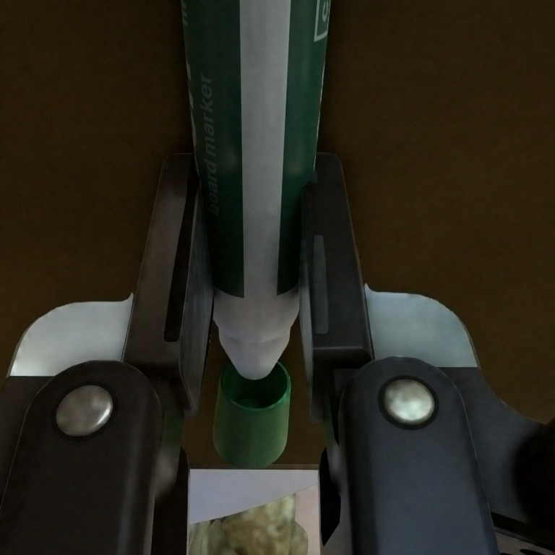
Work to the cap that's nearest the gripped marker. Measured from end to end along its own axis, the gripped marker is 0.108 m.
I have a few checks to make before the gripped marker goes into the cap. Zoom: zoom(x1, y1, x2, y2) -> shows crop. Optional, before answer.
zoom(100, 110, 390, 400)
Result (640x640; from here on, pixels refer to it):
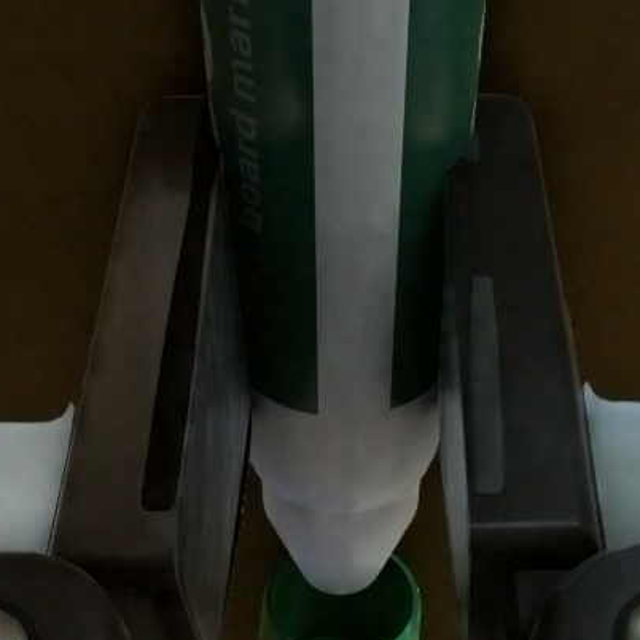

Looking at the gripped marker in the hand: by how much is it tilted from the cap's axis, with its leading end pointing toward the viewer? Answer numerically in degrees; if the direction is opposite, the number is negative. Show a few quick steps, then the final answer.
If it were straight, the gripped marker would be seen about 39° from end-on
It's seen about 38° from end-on
Its tail end leans 39 - 38 = 1° toward the viewer, so its leading end points away from the viewer
Answer: -1

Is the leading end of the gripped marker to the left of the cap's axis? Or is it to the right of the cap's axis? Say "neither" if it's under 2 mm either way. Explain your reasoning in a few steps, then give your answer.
Leading end at (340, 561), cap at (343, 596)
Gap along the axis ≈ 5.4 mm
Pushed straight in, it lands at (337, 594)
Its miss has a component of 5.8 px to the left
Scale that way ≈ 9.72 px/mm
Offset = 5.8 / 9.72 = 0.6 mm
Answer: neither

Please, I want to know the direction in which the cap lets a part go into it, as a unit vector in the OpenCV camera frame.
[-0.09, 0.75, 0.65]

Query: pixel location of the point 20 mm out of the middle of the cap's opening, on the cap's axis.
(357, 461)
